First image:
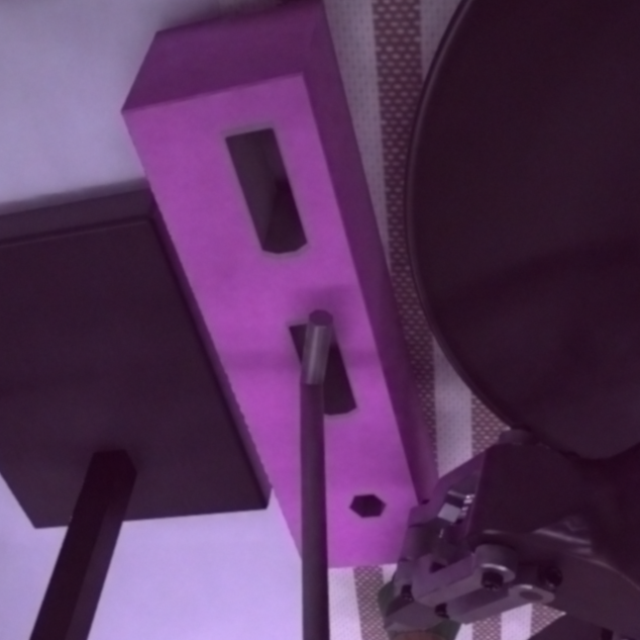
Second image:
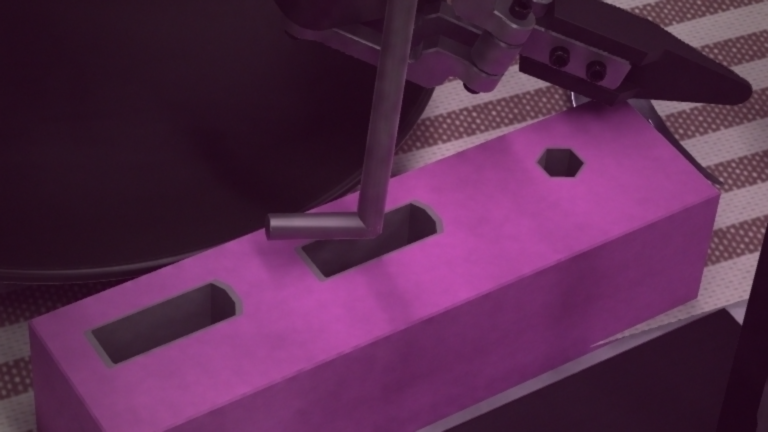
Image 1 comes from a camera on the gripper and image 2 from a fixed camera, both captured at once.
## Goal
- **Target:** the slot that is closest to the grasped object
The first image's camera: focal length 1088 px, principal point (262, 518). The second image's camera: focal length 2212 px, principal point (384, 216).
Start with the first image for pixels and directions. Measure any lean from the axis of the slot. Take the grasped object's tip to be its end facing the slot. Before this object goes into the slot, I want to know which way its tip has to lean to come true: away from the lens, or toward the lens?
Away from the lens
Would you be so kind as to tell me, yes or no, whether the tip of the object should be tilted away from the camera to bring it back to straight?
Yes
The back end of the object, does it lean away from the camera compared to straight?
Yes
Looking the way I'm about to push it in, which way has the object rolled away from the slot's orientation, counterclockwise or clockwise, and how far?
Clockwise, 21°.
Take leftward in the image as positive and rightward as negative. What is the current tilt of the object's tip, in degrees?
8°
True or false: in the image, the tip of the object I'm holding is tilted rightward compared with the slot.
False
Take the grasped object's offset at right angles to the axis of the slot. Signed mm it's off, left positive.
3.4 mm
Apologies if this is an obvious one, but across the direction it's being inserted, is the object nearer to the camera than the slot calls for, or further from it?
nearer
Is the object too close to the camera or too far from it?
Too close
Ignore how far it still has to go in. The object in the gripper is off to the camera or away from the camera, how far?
To the camera, 12.6 mm.
